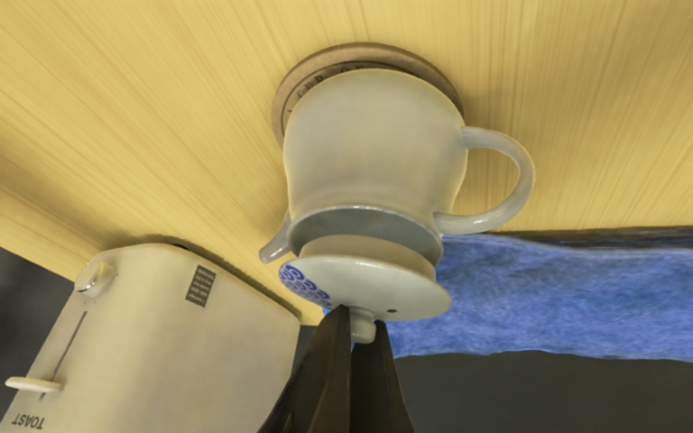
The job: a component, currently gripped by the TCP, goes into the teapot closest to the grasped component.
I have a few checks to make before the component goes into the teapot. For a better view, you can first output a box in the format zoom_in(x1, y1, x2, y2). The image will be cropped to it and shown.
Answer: zoom_in(240, 120, 520, 400)
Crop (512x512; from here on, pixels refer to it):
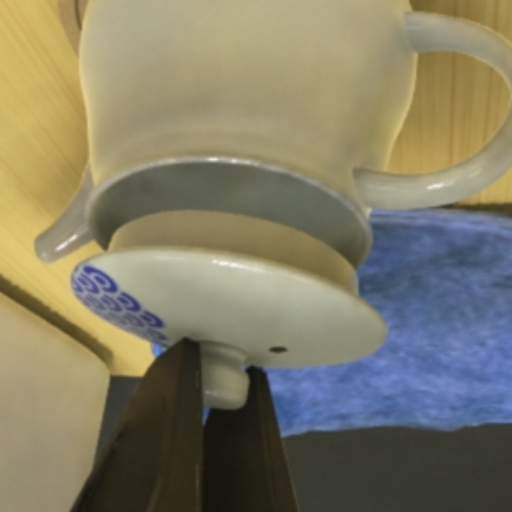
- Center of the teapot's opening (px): [225, 240]
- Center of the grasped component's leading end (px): [232, 265]
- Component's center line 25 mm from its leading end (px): [212, 385]
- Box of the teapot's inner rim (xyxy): [93, 164, 361, 295]
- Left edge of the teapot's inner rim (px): [93, 225]
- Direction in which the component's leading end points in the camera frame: [0.18, -0.86, 0.48]
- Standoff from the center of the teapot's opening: 6.6 mm
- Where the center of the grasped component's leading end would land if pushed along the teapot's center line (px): [235, 237]
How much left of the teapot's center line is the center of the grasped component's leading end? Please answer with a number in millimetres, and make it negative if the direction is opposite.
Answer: -2.0
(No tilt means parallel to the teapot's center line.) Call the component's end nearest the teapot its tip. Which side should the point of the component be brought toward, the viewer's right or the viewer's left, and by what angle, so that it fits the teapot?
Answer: The viewer's left, 3°
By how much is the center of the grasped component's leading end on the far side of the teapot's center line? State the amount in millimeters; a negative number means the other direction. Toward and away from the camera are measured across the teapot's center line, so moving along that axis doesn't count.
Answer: -2.1
